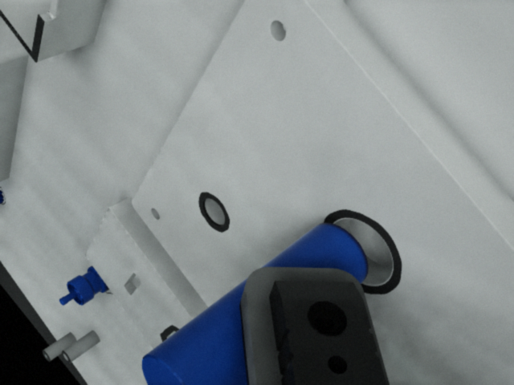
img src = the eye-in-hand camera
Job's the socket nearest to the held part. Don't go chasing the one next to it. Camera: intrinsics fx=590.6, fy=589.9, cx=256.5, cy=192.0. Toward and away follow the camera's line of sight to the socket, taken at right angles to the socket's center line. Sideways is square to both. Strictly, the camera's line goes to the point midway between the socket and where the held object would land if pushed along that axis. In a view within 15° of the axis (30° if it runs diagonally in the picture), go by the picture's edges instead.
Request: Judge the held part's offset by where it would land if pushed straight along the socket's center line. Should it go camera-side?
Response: Yes.

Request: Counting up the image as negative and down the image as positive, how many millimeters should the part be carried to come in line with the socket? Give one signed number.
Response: +2.7 mm

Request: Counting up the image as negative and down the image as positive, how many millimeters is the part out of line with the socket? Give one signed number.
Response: -2.7 mm
